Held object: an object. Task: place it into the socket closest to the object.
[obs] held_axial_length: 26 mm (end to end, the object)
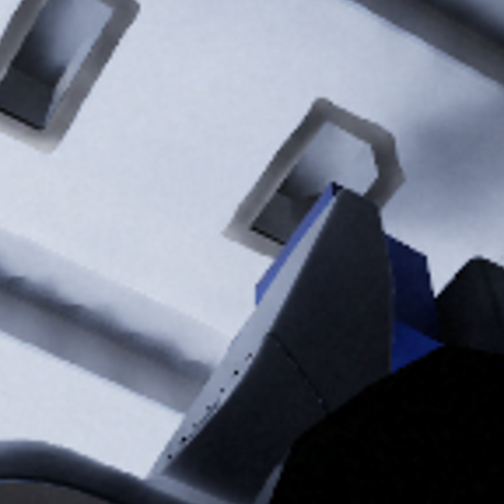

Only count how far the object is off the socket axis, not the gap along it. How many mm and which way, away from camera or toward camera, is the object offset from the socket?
2 mm toward the camera.
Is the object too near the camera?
Yes
